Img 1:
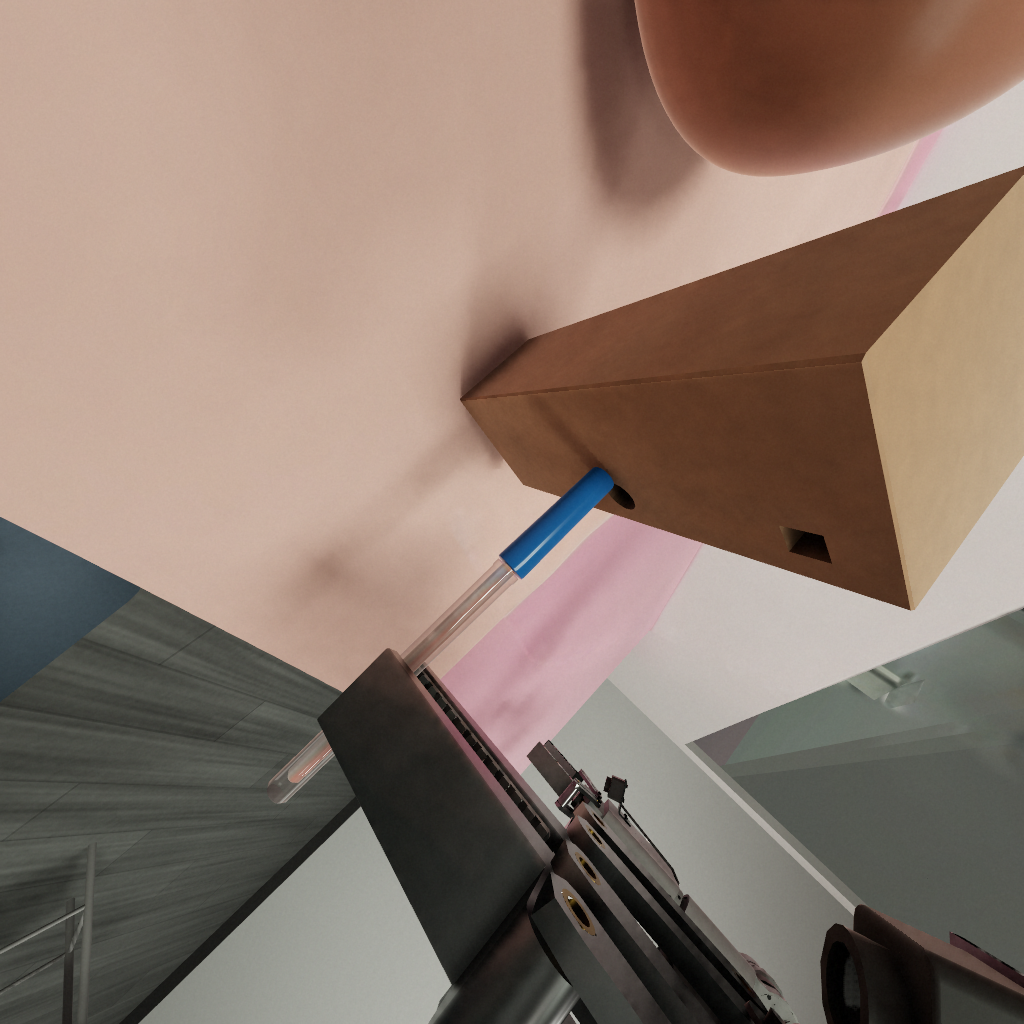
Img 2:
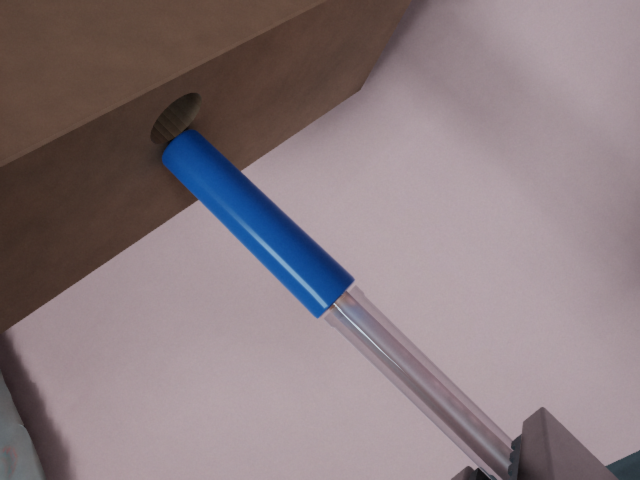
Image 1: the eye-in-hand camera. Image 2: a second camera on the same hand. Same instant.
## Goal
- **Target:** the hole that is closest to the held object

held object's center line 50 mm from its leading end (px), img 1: (487, 589)
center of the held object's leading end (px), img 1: (604, 476)
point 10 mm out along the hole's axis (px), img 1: (599, 517)
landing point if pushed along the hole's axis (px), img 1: (604, 475)
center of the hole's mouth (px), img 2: (176, 118)
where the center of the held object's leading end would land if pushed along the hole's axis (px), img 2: (176, 144)
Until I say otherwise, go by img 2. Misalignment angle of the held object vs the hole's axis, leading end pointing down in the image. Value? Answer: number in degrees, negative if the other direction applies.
0.7
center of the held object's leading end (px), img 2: (177, 144)
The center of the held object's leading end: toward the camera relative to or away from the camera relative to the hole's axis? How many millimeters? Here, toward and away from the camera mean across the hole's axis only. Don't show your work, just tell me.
away, 8.0 mm
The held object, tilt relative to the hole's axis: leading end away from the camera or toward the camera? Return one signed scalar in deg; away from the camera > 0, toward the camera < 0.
-1.2
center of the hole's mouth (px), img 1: (620, 496)
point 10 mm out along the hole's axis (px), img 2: (216, 158)
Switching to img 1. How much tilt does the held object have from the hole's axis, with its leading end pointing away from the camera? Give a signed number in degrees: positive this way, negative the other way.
-0.7
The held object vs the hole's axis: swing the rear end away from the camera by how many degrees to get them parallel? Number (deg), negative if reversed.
-0.7
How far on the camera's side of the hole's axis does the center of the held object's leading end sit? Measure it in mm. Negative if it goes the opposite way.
3.5
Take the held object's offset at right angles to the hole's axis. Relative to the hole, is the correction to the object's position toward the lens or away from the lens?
Away from the lens
